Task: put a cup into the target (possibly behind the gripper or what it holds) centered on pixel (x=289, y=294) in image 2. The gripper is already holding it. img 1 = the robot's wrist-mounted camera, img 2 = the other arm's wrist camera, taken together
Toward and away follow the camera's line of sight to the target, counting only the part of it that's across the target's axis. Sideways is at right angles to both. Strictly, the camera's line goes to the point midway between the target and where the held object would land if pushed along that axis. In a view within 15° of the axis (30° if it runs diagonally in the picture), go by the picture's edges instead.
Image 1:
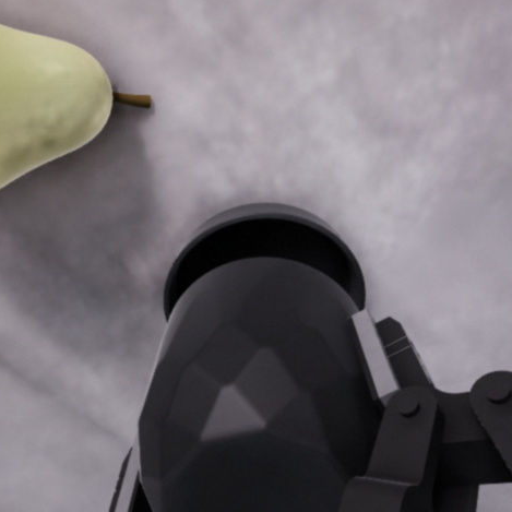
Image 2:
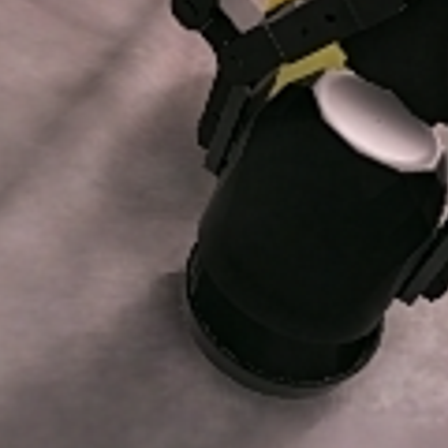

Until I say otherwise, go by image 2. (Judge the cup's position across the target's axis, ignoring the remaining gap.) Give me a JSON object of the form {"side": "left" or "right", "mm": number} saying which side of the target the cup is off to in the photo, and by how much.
{"side": "left", "mm": 3.7}
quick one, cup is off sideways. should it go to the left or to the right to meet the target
to the right
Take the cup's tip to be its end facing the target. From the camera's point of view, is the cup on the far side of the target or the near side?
The near side
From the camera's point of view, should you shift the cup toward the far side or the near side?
The far side
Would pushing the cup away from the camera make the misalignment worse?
No
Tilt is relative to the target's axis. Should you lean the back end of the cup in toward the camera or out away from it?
toward
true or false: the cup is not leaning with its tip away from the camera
true
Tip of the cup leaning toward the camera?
Yes
